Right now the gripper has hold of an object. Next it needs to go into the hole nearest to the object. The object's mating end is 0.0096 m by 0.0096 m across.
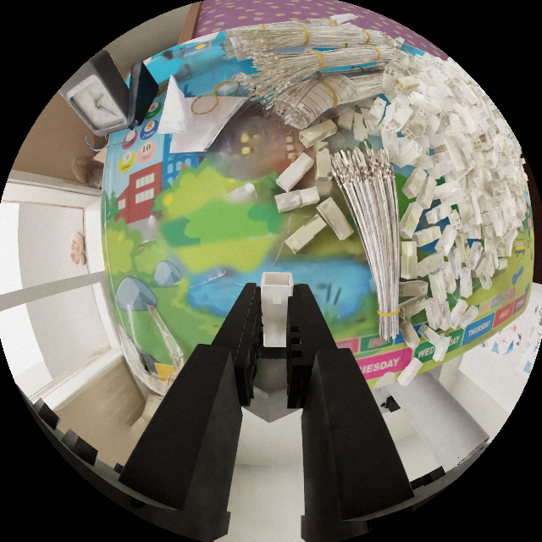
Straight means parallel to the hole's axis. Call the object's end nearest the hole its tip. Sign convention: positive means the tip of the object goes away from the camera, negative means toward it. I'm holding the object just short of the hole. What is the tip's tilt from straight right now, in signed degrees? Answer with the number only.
3

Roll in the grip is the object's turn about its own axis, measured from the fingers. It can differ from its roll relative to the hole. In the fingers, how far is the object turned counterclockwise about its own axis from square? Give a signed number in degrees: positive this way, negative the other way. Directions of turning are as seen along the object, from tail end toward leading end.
+1

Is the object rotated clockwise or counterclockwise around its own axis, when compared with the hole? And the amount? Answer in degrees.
counterclockwise, 1 deg

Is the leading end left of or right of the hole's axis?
right
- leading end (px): [275, 338]
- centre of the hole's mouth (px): [271, 348]
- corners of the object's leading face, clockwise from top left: [265, 330], [286, 331], [287, 347], [263, 346]
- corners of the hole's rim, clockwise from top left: [258, 337], [286, 338], [287, 359], [255, 358]
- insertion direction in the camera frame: [0.01, 0.93, 0.38]
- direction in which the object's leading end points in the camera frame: [0.00, 0.91, 0.42]
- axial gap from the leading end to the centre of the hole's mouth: 5 mm
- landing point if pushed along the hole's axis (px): [275, 348]
